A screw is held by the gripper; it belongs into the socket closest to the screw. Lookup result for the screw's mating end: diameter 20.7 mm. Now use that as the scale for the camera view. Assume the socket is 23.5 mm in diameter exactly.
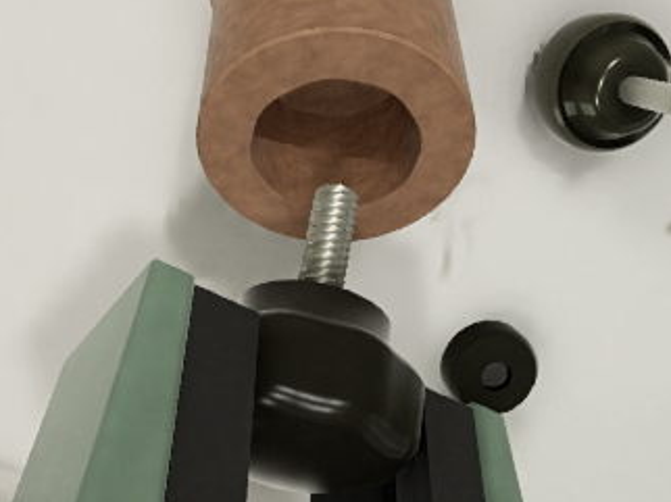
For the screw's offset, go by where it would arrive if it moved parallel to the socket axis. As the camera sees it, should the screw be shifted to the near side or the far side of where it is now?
the far side
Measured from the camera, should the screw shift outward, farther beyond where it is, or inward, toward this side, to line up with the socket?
Outward
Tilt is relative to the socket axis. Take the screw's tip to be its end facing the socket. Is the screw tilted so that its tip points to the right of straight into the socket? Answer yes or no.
yes
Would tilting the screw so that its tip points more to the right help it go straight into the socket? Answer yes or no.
no
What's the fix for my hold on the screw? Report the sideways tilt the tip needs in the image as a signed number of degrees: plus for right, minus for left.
-10°
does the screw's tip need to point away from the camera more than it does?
yes
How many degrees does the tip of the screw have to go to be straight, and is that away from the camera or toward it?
11°, away from the camera
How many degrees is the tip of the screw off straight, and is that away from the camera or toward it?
11°, toward the camera
